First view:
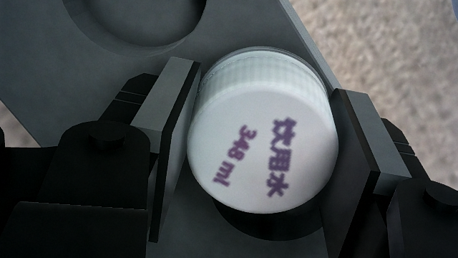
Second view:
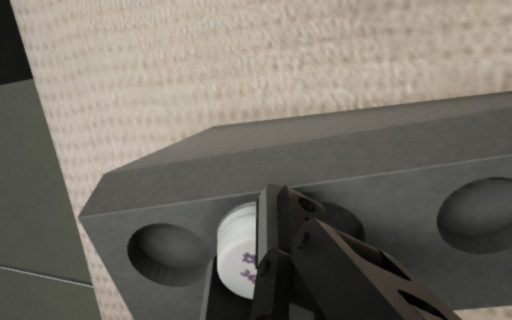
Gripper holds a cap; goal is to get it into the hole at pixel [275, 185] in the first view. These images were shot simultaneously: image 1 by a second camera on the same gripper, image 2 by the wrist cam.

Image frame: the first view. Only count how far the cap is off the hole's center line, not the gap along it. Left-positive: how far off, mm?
4.8 mm

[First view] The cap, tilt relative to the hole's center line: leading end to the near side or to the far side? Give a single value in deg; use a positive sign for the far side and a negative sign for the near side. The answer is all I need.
-5

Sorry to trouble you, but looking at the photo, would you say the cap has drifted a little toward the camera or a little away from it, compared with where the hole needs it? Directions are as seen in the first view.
toward
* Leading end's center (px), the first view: [260, 111]
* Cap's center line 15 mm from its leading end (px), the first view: [259, 143]
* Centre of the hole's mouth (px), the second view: [318, 238]
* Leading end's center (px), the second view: [259, 234]
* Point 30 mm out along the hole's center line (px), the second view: [318, 300]
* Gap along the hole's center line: 3.9 mm
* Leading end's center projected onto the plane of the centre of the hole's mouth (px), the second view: [260, 227]
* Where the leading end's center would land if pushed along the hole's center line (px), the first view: [261, 105]

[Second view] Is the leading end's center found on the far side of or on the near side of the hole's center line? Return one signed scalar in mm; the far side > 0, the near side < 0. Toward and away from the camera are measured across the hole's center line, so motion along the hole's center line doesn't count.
-3.0
